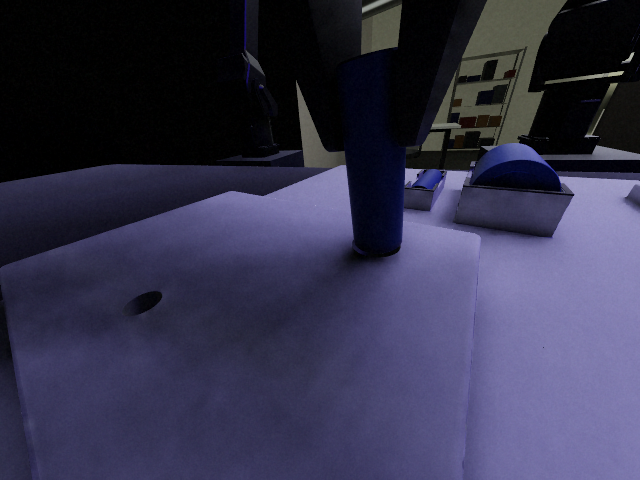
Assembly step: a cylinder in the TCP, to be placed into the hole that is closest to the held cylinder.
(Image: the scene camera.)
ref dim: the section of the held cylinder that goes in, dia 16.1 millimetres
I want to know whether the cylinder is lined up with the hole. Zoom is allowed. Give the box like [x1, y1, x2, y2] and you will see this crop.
[230, 20, 500, 290]
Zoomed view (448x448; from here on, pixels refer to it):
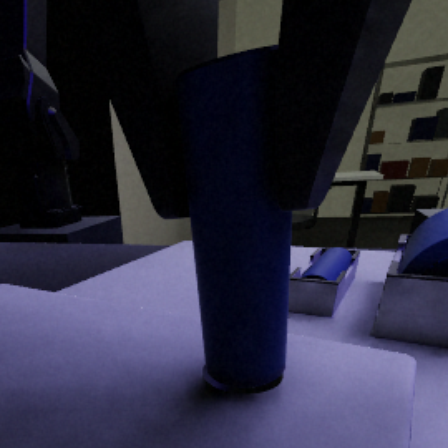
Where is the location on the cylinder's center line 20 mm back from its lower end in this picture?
[241, 273]
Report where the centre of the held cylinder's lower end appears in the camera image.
[244, 365]
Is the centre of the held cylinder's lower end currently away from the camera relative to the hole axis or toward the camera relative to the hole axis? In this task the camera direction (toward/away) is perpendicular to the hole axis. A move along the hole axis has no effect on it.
toward
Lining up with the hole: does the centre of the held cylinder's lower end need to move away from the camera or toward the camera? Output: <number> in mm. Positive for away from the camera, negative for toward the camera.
2.0
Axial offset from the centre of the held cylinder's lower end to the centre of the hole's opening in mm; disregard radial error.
2.6 mm
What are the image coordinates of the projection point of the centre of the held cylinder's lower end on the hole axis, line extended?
[242, 360]
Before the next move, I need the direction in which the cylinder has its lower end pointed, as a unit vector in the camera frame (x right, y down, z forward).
[0.17, 0.83, 0.53]
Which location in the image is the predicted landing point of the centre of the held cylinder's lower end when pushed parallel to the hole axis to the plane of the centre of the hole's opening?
[243, 376]
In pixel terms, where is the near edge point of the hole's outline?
[239, 393]
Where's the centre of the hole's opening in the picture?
[241, 371]
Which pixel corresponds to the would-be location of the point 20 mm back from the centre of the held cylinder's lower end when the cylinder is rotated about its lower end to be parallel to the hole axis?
[251, 270]
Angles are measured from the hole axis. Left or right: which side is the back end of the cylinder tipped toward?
Left
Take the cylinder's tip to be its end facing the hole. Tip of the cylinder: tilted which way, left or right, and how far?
5° to the right
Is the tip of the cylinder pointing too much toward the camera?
No
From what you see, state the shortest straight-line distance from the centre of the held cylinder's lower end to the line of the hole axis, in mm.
2.1 mm
